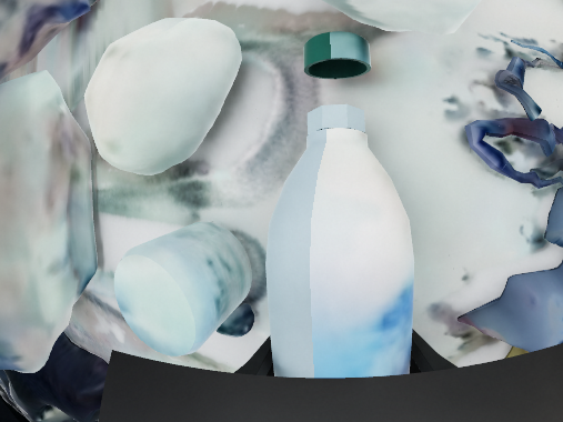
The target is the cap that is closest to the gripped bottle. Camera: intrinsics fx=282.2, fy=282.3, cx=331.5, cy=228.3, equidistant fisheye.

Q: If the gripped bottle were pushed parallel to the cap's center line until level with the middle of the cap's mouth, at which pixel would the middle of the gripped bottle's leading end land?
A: (334, 67)
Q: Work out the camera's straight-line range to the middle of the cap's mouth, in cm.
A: 15.1 cm
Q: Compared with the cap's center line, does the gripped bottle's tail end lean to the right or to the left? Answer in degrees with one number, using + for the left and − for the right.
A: 1
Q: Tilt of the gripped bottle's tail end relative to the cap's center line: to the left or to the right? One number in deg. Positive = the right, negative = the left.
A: -1
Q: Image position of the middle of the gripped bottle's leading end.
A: (336, 115)
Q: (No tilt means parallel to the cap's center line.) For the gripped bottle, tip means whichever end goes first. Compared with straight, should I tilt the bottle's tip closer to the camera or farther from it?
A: Closer to the camera.
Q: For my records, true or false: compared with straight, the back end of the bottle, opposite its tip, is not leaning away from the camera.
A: True
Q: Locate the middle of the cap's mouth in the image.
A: (337, 69)
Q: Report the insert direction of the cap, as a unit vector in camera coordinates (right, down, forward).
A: [-0.04, -0.97, -0.22]
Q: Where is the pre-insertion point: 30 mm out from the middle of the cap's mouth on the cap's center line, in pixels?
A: (340, 125)
